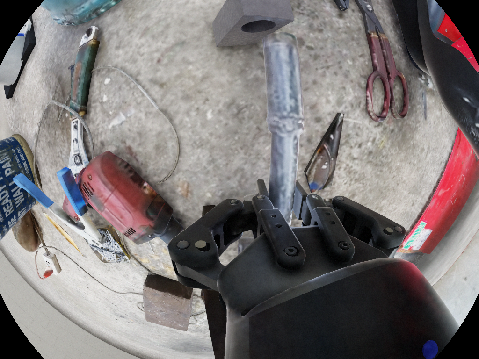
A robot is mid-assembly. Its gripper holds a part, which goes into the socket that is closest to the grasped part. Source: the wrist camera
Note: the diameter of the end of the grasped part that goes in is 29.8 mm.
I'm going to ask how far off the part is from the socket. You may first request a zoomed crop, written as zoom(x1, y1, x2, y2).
zoom(150, 0, 330, 180)
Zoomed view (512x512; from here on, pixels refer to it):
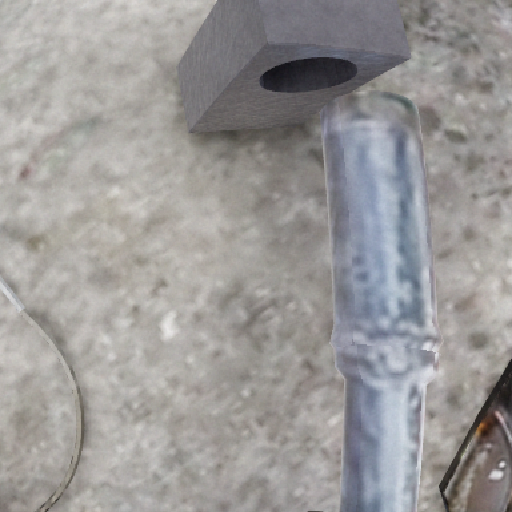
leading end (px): [369, 114]
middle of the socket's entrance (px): [308, 76]
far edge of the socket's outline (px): [313, 90]
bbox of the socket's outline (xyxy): [258, 57, 358, 92]
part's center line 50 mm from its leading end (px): [384, 266]
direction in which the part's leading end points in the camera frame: [-0.05, -0.97, -0.24]
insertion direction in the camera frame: [-0.16, -0.89, -0.42]
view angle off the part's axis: 61°
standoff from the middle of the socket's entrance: 16.2 mm
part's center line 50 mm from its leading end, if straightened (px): [394, 269]
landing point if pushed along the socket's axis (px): [359, 68]
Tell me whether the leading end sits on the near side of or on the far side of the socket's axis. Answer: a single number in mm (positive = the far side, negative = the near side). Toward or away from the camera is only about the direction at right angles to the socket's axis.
-0.4
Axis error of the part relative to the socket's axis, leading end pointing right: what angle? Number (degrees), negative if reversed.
4
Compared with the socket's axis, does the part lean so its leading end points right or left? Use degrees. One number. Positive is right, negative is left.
4
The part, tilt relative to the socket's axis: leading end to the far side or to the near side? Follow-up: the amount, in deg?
far side, 13°
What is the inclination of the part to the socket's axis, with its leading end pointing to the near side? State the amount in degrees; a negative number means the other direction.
-13
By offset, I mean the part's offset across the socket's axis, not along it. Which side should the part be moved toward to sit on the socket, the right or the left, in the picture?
left
